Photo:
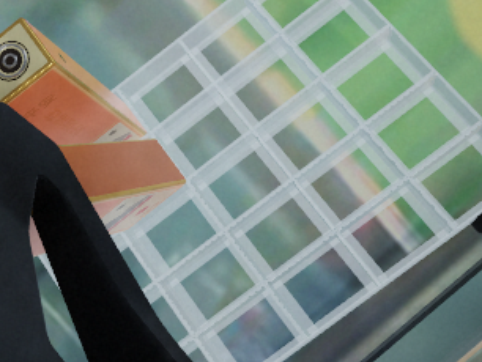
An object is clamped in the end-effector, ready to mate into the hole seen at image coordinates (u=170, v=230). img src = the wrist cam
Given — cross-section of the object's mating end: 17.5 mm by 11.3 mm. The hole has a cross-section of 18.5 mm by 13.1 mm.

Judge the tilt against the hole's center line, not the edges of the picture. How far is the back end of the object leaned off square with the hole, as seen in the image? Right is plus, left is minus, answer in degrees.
-10°

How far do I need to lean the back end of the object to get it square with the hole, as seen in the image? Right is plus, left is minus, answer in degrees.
10°

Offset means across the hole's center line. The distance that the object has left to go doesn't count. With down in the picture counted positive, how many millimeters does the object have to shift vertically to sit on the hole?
7.6 mm

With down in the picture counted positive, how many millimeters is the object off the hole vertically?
-7.6 mm

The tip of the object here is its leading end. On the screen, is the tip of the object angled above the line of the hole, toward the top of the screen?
Yes

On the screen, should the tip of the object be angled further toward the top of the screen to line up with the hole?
No

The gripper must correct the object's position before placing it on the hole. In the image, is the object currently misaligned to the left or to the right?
To the left
